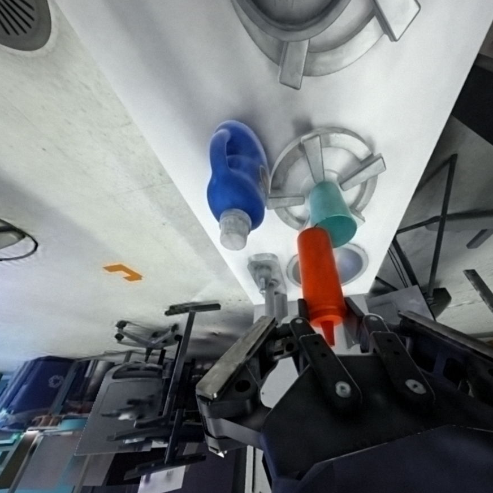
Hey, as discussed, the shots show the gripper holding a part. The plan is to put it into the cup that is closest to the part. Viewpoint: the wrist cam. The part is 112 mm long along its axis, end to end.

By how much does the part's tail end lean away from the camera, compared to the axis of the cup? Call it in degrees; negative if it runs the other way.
-1
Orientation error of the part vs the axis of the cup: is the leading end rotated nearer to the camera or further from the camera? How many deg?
further, 1 degree
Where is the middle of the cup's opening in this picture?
(333, 233)
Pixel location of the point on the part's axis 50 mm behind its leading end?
(319, 278)
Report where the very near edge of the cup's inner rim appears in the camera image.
(331, 216)
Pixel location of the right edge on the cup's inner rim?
(356, 227)
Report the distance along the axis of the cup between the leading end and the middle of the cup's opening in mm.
4.7 mm
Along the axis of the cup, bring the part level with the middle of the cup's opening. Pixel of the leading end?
(312, 236)
